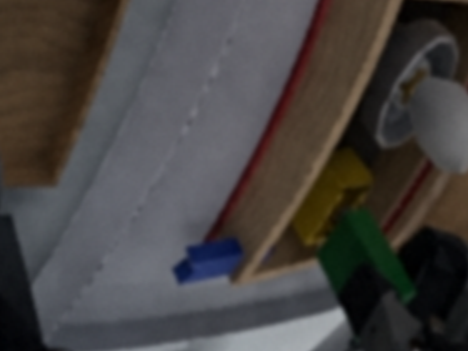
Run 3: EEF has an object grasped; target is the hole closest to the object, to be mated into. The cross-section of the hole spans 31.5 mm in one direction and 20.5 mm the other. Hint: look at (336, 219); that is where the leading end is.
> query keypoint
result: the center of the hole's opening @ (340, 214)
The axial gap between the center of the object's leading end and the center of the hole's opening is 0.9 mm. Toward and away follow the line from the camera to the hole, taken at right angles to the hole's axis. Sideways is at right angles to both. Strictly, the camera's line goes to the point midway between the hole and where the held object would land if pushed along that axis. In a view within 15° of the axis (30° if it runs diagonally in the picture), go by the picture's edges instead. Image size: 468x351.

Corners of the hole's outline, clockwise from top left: (344, 191), (370, 185), (337, 234), (310, 241)
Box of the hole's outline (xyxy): [310, 185, 370, 241]

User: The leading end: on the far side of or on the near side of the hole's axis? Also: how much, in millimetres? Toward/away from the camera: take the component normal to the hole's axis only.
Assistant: Hard to tell from this view: somewhere between 8.0 mm to the near side and 7.0 mm to the far side. I'd look again from closer, or from another side.
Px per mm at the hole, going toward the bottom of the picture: 2.1
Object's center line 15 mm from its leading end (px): (350, 243)
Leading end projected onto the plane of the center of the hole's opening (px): (335, 217)

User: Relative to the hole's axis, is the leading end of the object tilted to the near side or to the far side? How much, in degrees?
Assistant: 1.3 degrees to the far side
